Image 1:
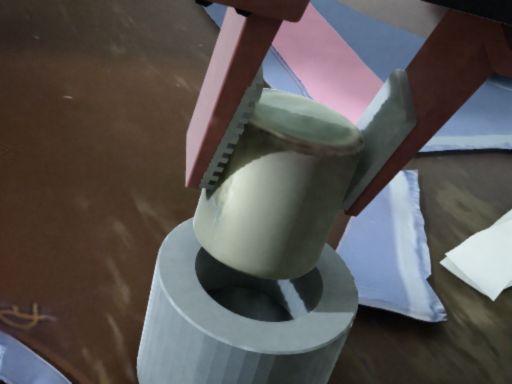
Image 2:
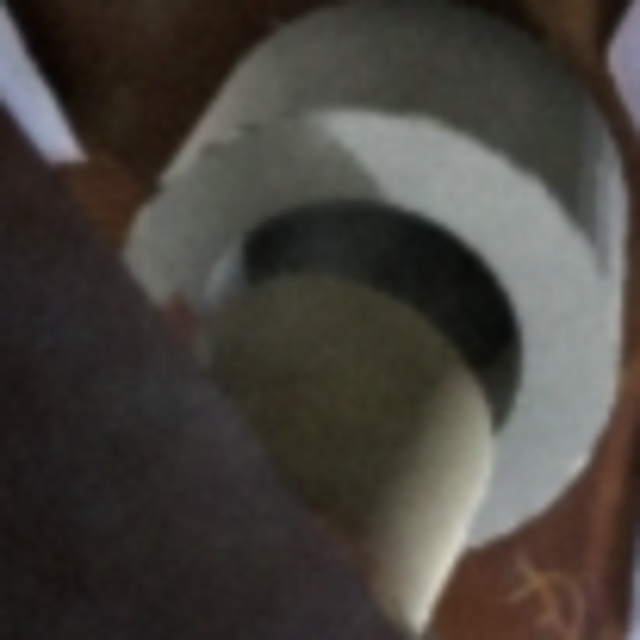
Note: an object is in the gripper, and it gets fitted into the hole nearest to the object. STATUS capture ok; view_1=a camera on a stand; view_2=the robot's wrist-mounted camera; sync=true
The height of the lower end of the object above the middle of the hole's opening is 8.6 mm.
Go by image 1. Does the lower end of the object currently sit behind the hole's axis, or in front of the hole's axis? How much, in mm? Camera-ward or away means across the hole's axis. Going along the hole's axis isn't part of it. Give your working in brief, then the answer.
Image 1: leading end at x=255, y=241, hole at x=259, y=273
Image 2: leading end at x=334, y=420, hole at x=359, y=350
Let g be the gap along the axis, d the offset away from image 1's camera, and s the offset to the right in image 1
s ≈ -4.0 mm
In image 1 it looks 8.3 mm out along the axis: 0.76 g + 0.65 d + 0.01 s = 8.3
In image 2 it looks -0.2 mm across the axis (right is positive): -0.84 d - 0.55 s = -0.2
Solving: g = 8.5 mm, d = 2.9 mm
=> 2.9 mm behind
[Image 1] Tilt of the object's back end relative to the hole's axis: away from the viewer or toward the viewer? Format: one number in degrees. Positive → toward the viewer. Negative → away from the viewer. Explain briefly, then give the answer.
If it were straight, the object would be seen about 52° from end-on
It's seen about 59° from end-on
Its back end leans 59 - 52 = 7° away from the viewer, so its leading end points toward the viewer
=> -7
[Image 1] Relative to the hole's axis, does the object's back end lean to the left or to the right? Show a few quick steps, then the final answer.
Leading end at x=255, y=241
30 mm back along its center line: x=286, y=152
If it were straight, that would be at x=279, y=157
The difference has a component of 5.2 px to the right
At about 3.68 px/mm, that's 5.2 / 3.68 = 1.4 mm
Its back end leans asin(1.4 / 30) = 3° that way, so its leading end points to the left
=> Right
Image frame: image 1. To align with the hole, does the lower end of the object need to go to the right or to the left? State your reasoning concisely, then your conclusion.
Leading end at x=255, y=241, hole at x=259, y=273
Gap along the axis ≈ 8.6 mm
Pushed straight in, it lands at x=248, y=263
Its miss has a component of 13.5 px to the left
Scale that way ≈ 3.37 px/mm
Offset = 13.5 / 3.37 = 4.0 mm
=> Right
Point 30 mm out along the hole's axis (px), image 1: x=284, y=192
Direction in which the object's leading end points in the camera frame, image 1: [-0.29, 0.84, 0.45]
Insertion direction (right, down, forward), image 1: [-0.22, 0.79, 0.57]
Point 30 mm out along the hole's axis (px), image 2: x=314, y=487
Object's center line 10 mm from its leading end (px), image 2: x=306, y=464
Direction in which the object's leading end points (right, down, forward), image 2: [0.36, -0.48, 0.80]
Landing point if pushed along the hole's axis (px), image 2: x=346, y=384
